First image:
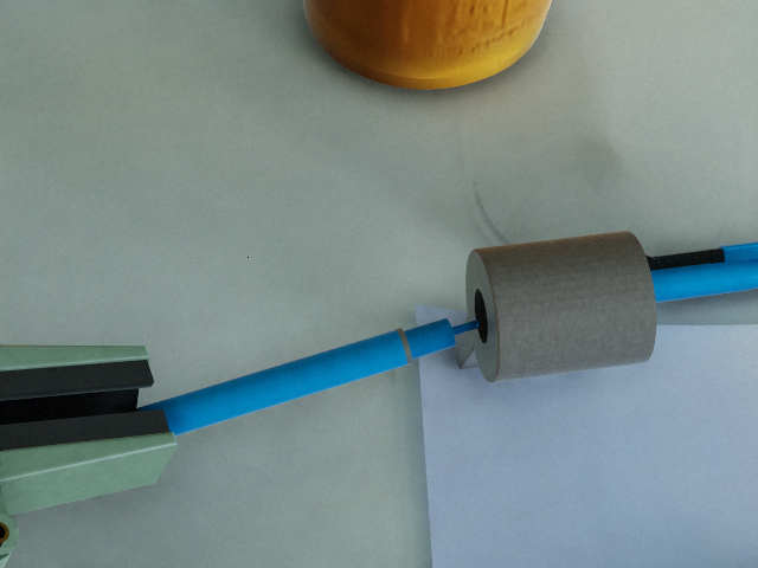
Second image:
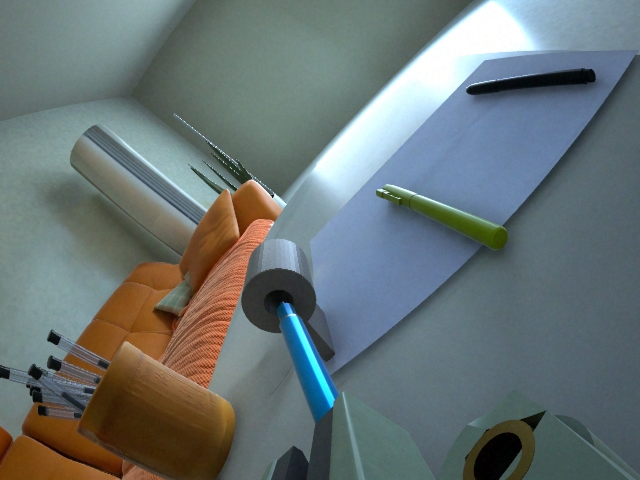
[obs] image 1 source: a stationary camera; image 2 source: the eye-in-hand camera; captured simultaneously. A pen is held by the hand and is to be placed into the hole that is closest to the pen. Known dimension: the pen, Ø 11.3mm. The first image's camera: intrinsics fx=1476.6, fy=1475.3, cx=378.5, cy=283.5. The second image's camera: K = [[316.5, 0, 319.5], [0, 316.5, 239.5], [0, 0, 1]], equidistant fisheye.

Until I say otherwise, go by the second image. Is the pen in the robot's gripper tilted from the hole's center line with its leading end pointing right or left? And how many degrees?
9° left
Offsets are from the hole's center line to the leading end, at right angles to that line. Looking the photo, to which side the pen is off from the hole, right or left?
Right
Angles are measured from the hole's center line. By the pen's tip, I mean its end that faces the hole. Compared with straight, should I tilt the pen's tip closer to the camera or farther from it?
Closer to the camera.
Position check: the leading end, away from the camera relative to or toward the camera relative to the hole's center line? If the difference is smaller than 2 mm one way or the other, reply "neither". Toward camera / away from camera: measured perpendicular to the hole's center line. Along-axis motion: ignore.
neither
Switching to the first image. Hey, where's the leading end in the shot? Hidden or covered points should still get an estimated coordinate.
(479, 323)
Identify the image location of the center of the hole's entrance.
(481, 316)
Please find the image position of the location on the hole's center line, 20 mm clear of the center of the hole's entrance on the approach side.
(416, 324)
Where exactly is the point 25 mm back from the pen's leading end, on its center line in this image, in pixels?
(400, 347)
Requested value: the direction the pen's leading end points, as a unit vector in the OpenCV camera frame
[0.95, -0.28, 0.15]
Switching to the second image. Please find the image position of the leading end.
(282, 302)
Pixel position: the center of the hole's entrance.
(278, 303)
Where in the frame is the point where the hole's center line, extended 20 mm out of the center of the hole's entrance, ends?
(279, 324)
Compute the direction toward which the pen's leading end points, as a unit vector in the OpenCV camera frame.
[-0.28, -0.26, 0.92]
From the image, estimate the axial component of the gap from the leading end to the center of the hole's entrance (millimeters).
0.8
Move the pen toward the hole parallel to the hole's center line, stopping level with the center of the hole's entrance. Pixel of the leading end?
(282, 302)
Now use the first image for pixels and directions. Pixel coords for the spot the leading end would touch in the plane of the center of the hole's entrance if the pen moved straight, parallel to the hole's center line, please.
(481, 323)
